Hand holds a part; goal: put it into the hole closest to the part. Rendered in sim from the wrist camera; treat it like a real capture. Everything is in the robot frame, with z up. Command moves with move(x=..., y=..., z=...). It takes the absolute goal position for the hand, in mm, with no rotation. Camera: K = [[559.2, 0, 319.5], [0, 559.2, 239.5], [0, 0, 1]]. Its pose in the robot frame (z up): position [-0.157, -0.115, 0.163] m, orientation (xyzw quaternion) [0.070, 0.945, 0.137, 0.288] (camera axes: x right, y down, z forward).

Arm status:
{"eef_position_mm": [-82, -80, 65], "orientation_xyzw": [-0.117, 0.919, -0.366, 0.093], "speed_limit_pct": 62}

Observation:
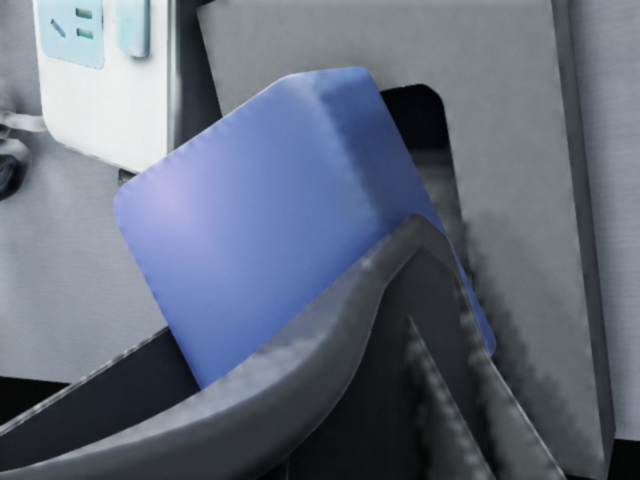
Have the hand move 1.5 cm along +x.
move(x=-67, y=-80, z=65)
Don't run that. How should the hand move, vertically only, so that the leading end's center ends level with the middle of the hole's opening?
move(x=-82, y=-80, z=42)
